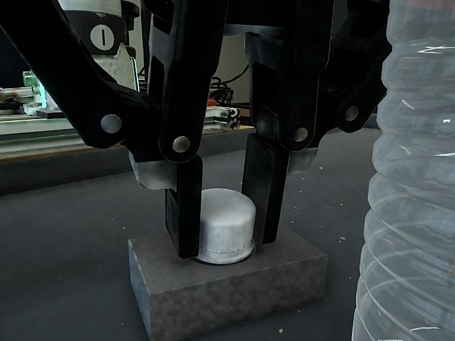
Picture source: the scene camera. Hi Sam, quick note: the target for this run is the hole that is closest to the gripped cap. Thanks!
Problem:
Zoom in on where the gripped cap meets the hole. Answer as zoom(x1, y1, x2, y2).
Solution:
zoom(150, 160, 300, 310)
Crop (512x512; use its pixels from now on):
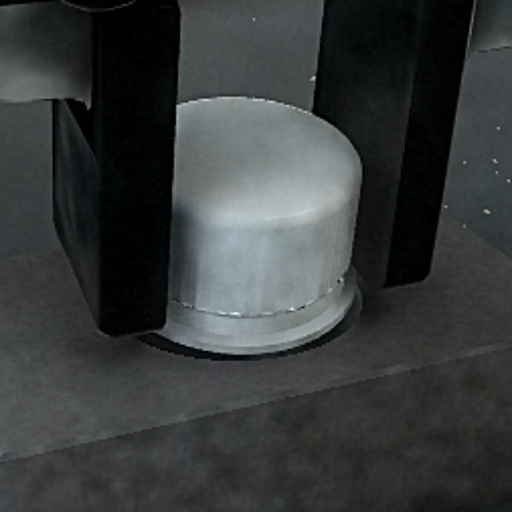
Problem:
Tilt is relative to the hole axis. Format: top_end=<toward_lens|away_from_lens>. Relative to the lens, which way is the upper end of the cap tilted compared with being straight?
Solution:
top_end=toward_lens
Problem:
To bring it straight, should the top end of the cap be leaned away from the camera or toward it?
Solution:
Lean it 11.7 degrees away from the camera.
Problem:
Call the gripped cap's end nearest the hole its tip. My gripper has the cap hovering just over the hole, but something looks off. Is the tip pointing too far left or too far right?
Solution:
Too far left.
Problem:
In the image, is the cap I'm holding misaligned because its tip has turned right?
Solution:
No
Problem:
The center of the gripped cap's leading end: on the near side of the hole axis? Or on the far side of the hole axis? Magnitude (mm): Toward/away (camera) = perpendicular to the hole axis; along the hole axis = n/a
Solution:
1 mm to the near side
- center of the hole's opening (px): (236,297)
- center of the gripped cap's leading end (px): (233,275)
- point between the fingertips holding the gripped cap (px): (236,260)
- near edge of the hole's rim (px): (235,361)
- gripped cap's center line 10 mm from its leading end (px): (240,201)
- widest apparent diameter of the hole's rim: 254 px
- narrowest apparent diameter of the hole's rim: 116 px
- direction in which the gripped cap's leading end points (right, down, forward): [-0.08, 0.89, 0.44]
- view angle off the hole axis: 63.4°
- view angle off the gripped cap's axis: 52.8°
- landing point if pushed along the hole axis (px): (233,300)
